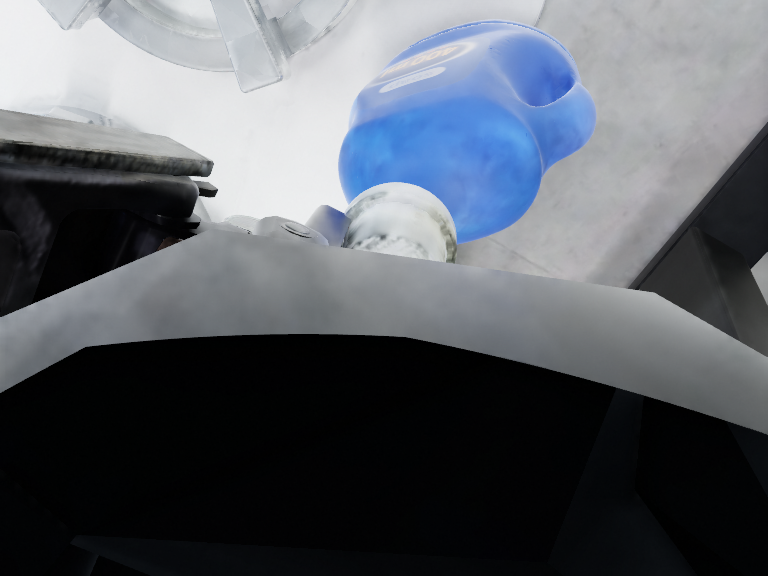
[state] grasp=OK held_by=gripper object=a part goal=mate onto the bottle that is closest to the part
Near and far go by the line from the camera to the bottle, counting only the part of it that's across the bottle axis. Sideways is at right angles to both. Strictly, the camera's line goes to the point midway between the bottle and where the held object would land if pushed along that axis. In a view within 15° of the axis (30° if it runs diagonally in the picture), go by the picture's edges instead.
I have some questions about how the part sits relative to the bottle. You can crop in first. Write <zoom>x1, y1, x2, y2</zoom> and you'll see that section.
<zoom>290, 100, 510, 320</zoom>
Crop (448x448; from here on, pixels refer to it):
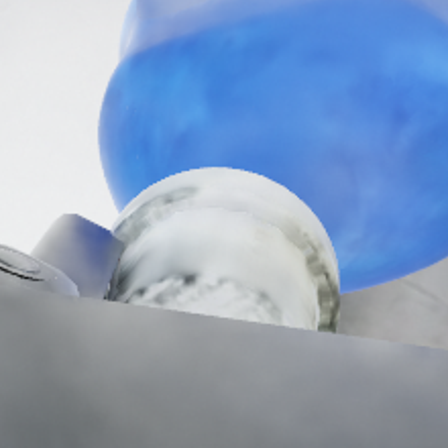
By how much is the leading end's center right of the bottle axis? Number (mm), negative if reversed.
-3.6
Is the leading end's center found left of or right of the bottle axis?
Left
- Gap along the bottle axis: 25.1 mm
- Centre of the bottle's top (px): (291, 202)
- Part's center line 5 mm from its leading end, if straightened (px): (208, 303)
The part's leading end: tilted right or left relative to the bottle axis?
Left
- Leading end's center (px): (218, 283)
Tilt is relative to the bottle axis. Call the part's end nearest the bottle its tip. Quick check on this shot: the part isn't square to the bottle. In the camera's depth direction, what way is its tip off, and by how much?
Away from the camera, 8°
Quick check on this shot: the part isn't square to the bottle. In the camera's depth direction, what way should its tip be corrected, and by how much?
Toward the camera, 8°
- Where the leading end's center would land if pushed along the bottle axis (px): (261, 195)
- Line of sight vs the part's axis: 20 degrees
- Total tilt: 9 degrees
